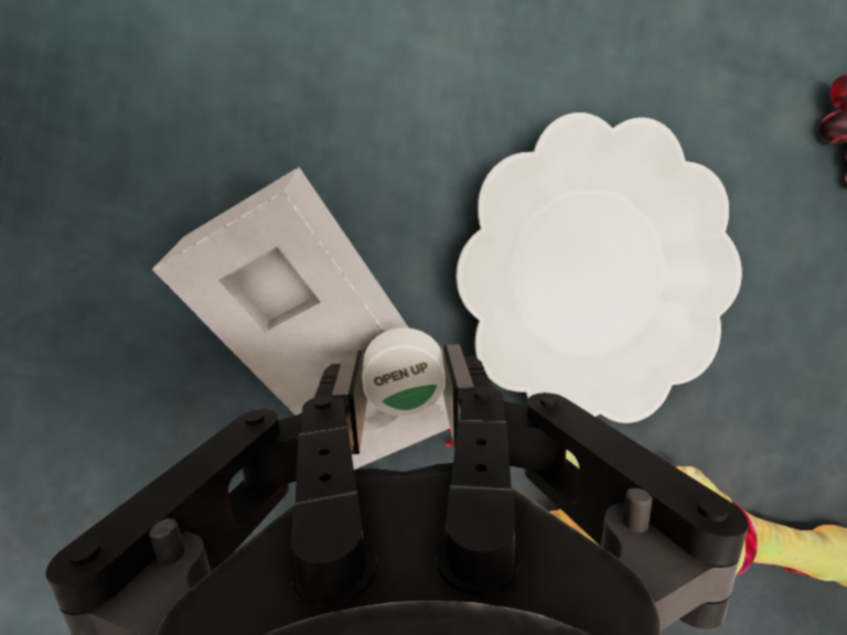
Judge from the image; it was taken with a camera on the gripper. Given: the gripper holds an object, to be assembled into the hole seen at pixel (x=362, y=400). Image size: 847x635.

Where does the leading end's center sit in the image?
(403, 363)
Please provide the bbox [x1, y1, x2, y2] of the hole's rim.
[319, 366, 404, 430]
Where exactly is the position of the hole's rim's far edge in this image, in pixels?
(362, 430)
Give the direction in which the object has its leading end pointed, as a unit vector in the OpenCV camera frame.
[-0.05, -0.43, 0.90]
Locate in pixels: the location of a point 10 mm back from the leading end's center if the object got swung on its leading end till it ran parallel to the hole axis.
(404, 379)
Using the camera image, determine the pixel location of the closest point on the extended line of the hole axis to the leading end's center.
(361, 413)
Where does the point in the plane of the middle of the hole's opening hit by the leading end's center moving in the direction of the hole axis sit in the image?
(403, 351)
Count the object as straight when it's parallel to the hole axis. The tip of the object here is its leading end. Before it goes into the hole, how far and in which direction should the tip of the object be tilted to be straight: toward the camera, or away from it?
7° toward the camera
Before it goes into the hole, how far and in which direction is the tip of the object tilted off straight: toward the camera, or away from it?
7° away from the camera
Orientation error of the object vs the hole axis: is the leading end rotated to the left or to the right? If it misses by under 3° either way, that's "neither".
neither
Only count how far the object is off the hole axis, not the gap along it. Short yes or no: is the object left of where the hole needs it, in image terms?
No
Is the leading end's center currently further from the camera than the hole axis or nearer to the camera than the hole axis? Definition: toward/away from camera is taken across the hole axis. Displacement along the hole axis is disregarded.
nearer
